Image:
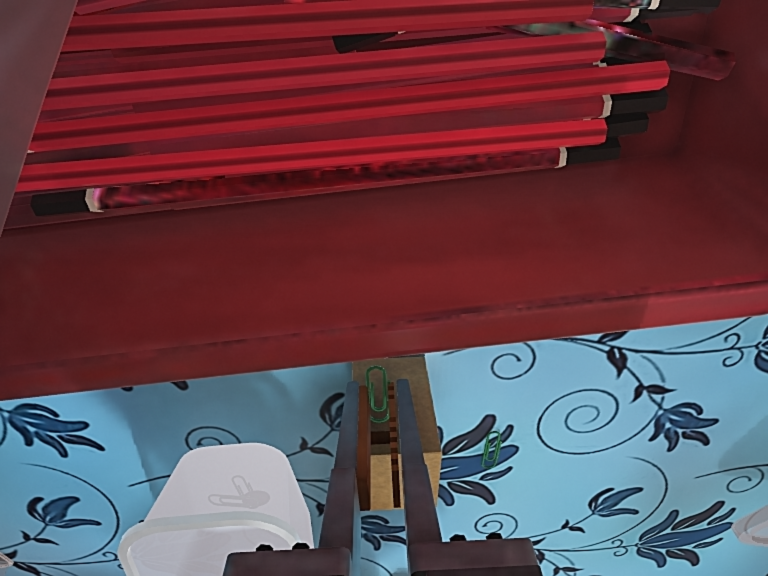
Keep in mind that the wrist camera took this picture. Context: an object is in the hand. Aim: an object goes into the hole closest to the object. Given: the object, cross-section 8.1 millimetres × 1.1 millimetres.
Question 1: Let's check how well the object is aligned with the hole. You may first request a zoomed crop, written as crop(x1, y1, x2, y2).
crop(330, 350, 440, 460)
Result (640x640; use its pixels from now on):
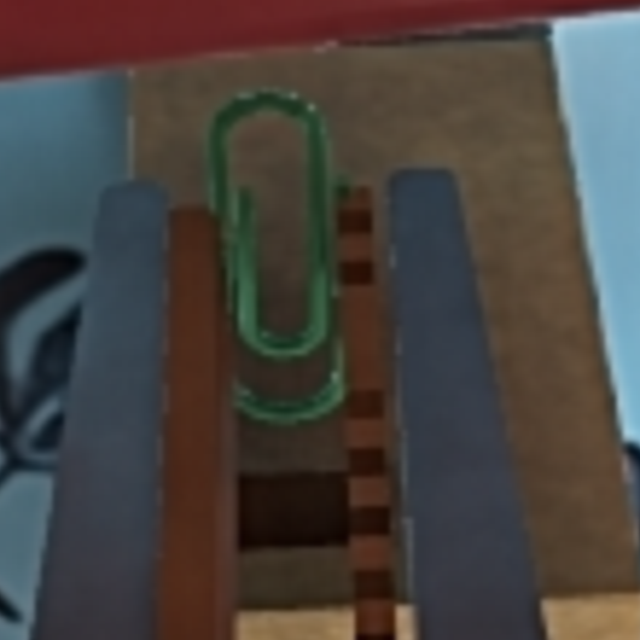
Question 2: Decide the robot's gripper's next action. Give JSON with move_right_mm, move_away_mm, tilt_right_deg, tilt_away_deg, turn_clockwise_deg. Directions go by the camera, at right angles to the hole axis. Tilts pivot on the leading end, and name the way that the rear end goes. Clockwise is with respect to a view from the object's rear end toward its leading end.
{"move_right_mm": 0.4, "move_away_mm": -1.9, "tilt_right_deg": 0, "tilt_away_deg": 4, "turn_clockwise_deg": -3}
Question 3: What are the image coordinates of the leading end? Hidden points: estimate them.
(285, 418)
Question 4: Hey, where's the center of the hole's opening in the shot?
(293, 509)
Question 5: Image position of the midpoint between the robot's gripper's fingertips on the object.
(284, 284)
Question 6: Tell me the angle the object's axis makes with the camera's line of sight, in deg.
37°
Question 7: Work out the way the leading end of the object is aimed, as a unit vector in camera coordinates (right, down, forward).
[0.01, 0.78, 0.62]
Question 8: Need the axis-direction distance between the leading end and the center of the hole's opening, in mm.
6.3 mm
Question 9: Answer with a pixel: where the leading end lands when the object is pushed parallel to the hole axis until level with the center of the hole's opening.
(286, 485)
